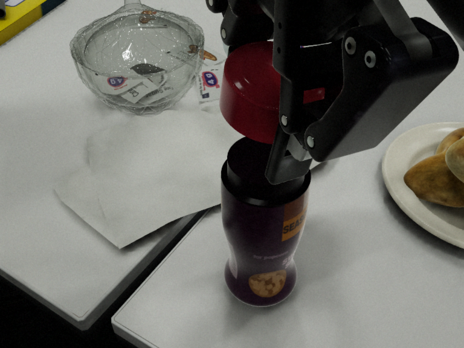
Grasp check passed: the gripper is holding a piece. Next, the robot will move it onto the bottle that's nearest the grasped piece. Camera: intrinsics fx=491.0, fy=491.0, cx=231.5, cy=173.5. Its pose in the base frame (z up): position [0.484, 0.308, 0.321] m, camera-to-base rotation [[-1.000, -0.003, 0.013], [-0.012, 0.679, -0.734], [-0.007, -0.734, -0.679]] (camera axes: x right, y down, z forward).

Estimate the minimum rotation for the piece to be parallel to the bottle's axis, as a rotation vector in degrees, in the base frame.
[7, 8, 0]

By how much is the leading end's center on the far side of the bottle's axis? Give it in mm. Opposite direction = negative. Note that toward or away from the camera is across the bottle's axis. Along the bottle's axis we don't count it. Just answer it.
-0.2

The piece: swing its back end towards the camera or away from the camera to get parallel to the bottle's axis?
Away

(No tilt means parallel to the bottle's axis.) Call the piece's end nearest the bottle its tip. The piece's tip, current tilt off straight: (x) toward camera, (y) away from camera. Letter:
y

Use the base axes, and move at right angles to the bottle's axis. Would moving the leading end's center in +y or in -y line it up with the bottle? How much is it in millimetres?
0.2 mm -y

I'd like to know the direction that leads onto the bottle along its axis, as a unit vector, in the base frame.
[0.00, 0.00, -1.00]
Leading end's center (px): (269, 107)
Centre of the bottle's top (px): (266, 157)
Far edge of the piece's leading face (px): (272, 75)
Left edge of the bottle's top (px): (226, 155)
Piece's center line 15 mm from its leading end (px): (276, 83)
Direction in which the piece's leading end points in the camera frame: [-0.13, 0.64, 0.76]
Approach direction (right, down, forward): [0.01, 0.73, 0.68]
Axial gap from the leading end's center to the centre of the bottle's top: 32.1 mm
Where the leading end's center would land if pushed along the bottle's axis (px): (267, 157)
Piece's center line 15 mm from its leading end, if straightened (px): (271, 81)
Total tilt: 11 degrees
